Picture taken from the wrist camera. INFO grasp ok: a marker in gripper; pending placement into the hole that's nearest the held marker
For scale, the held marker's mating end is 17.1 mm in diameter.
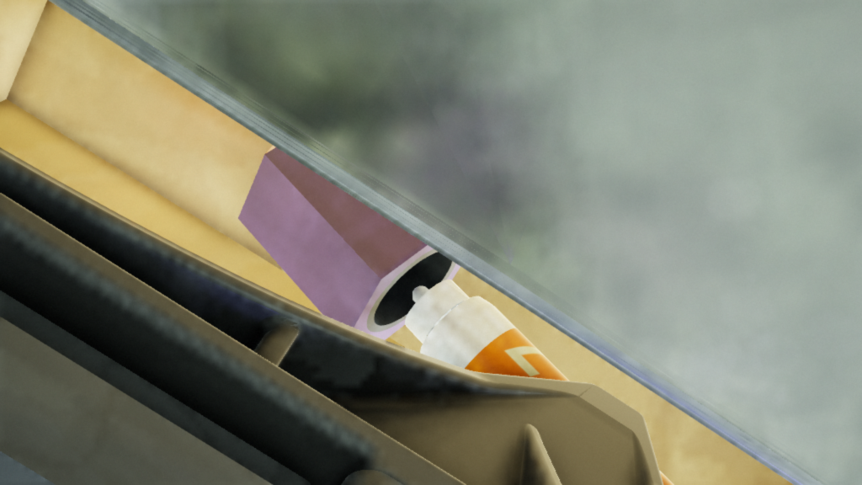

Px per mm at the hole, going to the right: 5.0
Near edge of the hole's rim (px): (402, 275)
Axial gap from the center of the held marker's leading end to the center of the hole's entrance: 0.0020 m
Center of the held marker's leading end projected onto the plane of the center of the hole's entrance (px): (408, 281)
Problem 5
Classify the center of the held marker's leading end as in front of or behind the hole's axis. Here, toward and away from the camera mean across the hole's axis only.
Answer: In front
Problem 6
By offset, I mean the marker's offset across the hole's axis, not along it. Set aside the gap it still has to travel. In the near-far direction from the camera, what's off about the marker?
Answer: It's too near the camera.
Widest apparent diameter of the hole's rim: 104 px
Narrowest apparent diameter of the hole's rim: 33 px
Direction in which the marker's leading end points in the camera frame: [-0.67, -0.66, 0.34]
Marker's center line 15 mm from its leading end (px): (467, 342)
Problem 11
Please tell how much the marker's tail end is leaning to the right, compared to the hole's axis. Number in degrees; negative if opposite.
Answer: 1
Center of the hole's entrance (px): (414, 288)
